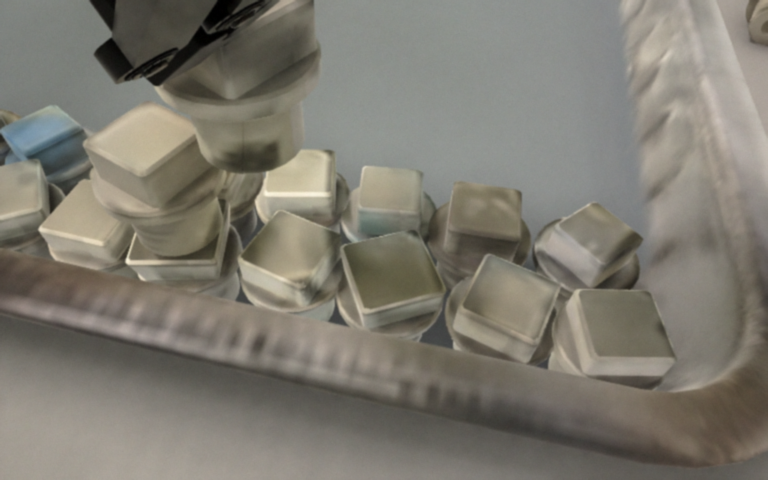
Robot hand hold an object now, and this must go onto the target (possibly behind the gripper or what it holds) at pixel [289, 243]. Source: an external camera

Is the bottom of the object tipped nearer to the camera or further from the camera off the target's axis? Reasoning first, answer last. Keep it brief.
If it were straight, the object would be seen about 51° from end-on
It's seen about 50° from end-on
Its rear end leans 51 - 50 = 1° nearer to the camera, so its bottom points further from the camera
Final answer: further
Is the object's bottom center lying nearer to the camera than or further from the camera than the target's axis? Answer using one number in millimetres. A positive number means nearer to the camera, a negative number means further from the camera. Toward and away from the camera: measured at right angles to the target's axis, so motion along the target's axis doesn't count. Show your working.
Bottom at (253, 141), target at (289, 243)
Gap along the axis ≈ 31.9 mm
Pushed straight on, it lands at (273, 247)
Its miss has a component of 1.4 px nearer to the camera
Scale that way ≈ 3.23 px/mm
Offset = 1.4 / 3.23 = 0.4 mm
Final answer: 0.4
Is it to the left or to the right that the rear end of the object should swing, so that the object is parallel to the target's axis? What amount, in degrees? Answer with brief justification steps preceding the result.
Bottom at (253, 141)
20 mm back along its center line: (234, 45)
If it were straight, that would be at (234, 43)
The difference has a component of 0.1 px to the right
At about 6.4 px/mm, that's 0.1 / 6.4 = 0.0 mm
Its rear end leans asin(0.0 / 20) = 0° that way
Final answer: 0°
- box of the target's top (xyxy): [234, 205, 342, 286]
